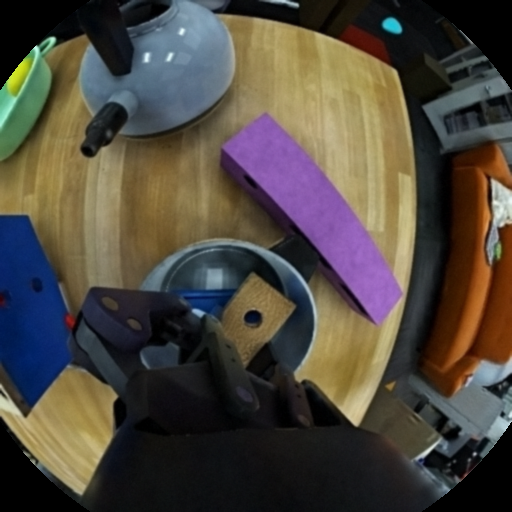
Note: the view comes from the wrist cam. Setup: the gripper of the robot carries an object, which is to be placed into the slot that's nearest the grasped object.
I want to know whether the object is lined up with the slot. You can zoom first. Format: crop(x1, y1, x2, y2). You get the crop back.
crop(190, 170, 370, 350)
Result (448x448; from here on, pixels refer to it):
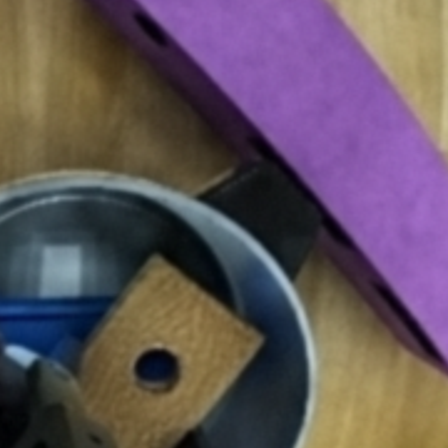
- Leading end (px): (211, 294)
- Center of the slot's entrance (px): (303, 195)
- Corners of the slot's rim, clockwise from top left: (252, 145), (267, 146), (352, 245), (333, 237)
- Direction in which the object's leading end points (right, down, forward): [0.61, -0.79, 0.06]
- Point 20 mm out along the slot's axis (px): (259, 243)
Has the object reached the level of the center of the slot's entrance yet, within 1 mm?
No
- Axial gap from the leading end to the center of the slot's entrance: 40.9 mm
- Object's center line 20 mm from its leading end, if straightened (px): (163, 343)
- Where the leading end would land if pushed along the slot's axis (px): (306, 193)
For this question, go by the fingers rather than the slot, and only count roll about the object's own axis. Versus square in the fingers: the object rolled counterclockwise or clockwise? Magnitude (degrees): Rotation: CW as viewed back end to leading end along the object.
1.4 degrees counterclockwise
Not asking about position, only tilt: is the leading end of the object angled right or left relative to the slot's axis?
Left
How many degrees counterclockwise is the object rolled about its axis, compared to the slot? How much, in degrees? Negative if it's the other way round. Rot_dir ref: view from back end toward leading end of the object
9.7
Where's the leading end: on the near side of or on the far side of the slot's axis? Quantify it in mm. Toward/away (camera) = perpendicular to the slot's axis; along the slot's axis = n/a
Can't tell exactly from this view: somewhere between 7.0 mm to the near side and 7.0 mm to the far side. A closer look or another angle would help.
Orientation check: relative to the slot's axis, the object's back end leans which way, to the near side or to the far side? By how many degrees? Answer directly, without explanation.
0.9 degrees to the near side
